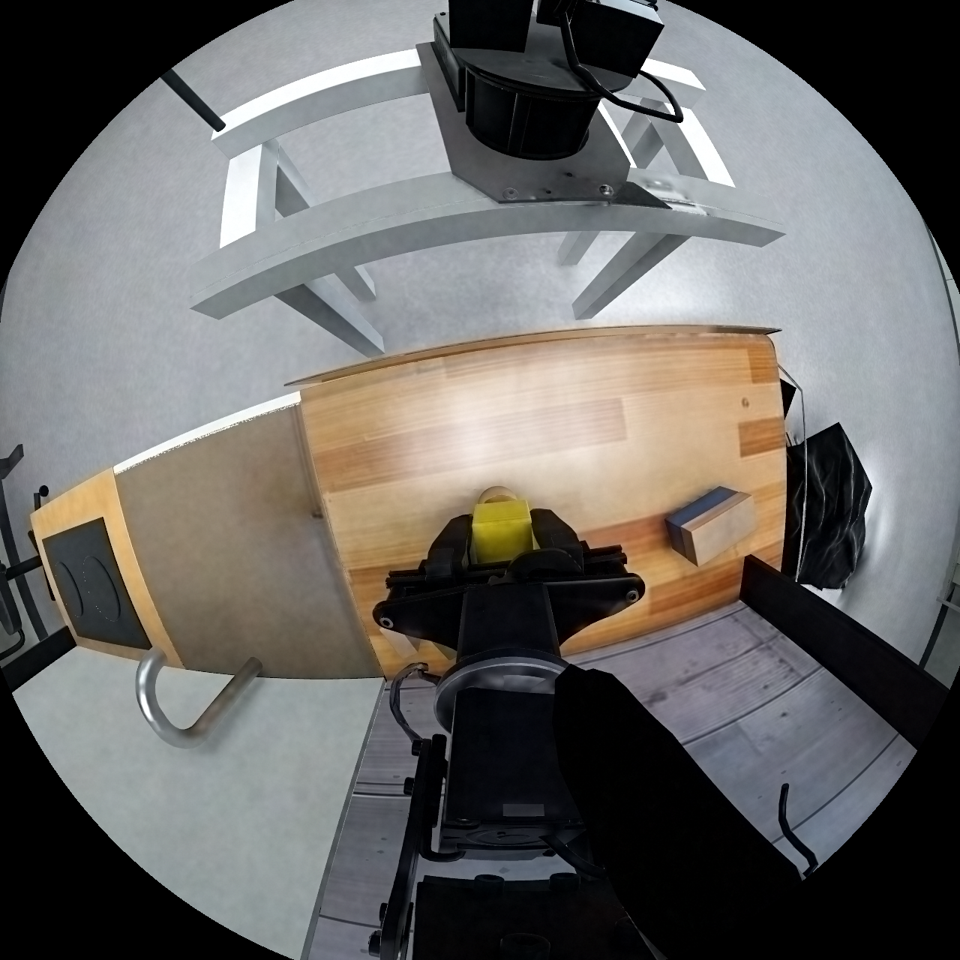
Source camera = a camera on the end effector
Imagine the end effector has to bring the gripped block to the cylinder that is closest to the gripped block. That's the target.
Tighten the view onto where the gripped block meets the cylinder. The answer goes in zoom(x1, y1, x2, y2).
zoom(440, 470, 560, 590)
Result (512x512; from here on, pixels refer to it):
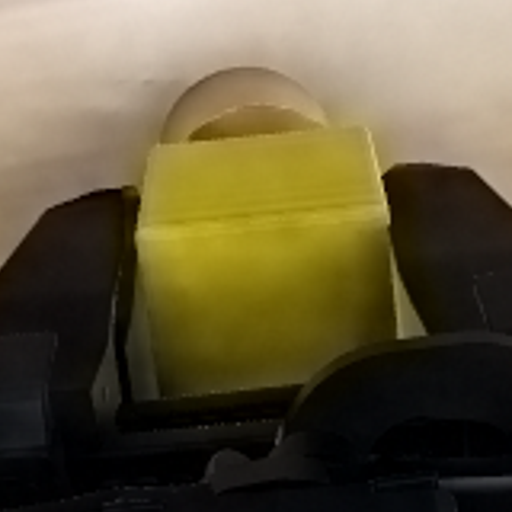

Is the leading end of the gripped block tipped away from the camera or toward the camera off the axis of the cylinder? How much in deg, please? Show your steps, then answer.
Leading end at [269, 240]
20 mm back along its center line: [272, 307]
If it were straight, that would be at [283, 291]
The difference has a component of 13.4 px away from the camera
At about 8.13 px/mm, that's 13.4 / 8.13 = 1.6 mm
Its rear end leans asin(1.6 / 20) = 5° that way, so its leading end points toward the camera
Answer: toward, 5°

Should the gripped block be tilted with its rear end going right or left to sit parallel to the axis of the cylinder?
right

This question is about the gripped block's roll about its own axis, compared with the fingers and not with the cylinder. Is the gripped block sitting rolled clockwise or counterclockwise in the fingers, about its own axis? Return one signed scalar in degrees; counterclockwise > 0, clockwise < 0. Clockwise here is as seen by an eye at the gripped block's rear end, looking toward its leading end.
-1
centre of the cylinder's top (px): [260, 203]
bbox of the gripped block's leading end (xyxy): [148, 121, 384, 352]
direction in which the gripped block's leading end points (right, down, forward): [0.04, -0.26, 0.96]
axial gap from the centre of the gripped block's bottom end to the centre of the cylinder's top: 18.3 mm
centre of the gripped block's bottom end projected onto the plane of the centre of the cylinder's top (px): [258, 202]
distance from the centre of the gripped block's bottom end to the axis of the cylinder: 0.2 mm
